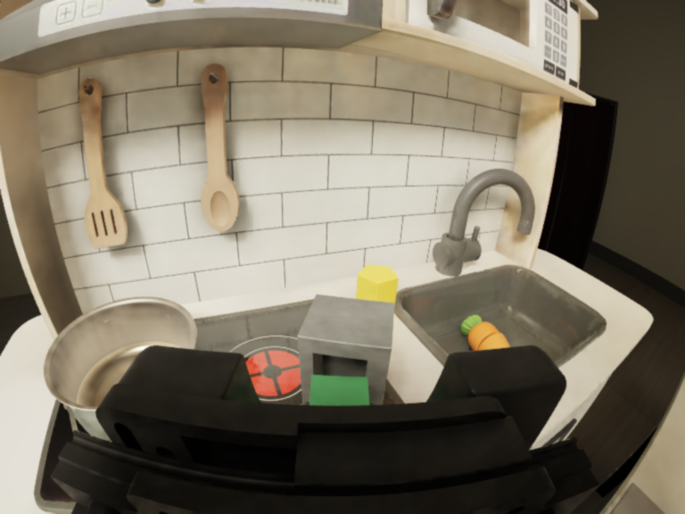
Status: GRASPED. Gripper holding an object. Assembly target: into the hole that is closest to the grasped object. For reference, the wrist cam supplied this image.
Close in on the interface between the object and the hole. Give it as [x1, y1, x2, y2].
[280, 320, 400, 440]
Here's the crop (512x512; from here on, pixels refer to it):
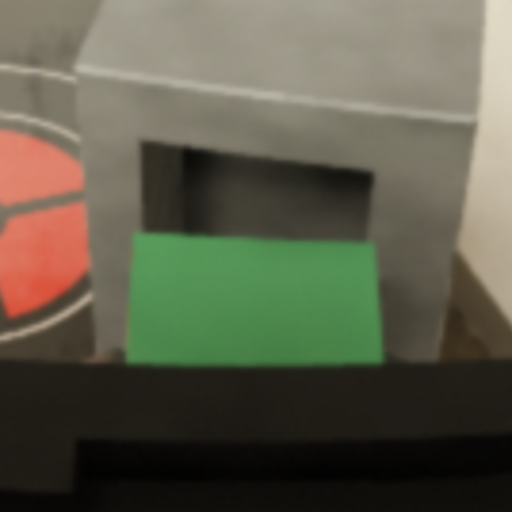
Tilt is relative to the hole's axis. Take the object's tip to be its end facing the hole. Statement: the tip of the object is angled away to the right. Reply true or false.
false
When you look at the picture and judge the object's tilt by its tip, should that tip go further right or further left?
The tip should go further right.
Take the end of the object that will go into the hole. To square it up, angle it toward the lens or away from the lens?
Away from the lens
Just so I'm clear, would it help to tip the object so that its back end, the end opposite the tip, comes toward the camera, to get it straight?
Yes
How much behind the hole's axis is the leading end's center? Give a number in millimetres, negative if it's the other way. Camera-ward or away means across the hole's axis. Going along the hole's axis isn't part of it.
-0.2
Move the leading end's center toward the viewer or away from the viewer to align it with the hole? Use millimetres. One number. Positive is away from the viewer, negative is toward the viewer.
0.2
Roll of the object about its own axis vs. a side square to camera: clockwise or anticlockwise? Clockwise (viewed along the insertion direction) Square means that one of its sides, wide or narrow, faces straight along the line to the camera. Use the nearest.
Clockwise
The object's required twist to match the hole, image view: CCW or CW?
CCW
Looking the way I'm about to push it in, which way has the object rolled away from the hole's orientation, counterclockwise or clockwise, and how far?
Clockwise, 5.8°.
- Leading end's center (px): (237, 320)
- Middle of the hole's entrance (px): (251, 270)
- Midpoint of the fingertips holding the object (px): (233, 378)
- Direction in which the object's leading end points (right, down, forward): [-0.02, -0.60, 0.80]
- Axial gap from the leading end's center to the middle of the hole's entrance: 8.8 mm
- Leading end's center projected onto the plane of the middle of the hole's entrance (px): (250, 269)
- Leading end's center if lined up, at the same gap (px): (238, 322)
